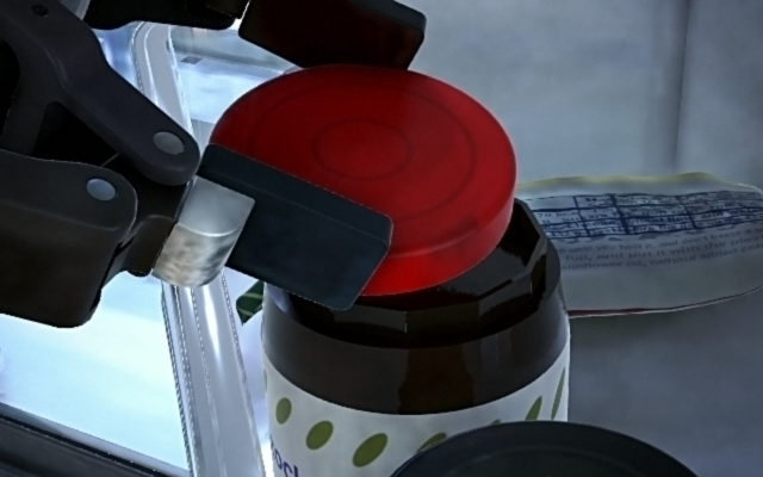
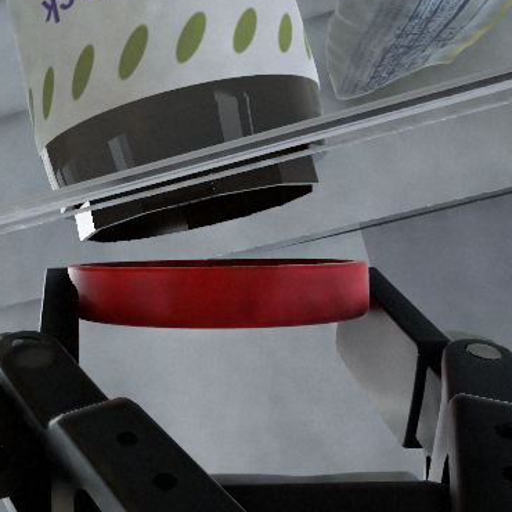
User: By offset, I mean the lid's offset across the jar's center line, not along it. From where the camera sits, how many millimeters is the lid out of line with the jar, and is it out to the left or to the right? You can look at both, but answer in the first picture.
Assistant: 10 mm, to the left
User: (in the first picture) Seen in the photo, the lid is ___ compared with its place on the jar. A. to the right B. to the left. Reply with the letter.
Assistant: B
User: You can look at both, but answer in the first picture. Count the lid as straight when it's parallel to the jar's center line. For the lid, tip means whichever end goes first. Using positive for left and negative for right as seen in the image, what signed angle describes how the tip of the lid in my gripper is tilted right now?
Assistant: 5°
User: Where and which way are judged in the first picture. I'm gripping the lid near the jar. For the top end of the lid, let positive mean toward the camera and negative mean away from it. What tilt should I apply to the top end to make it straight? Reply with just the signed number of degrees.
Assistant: -11
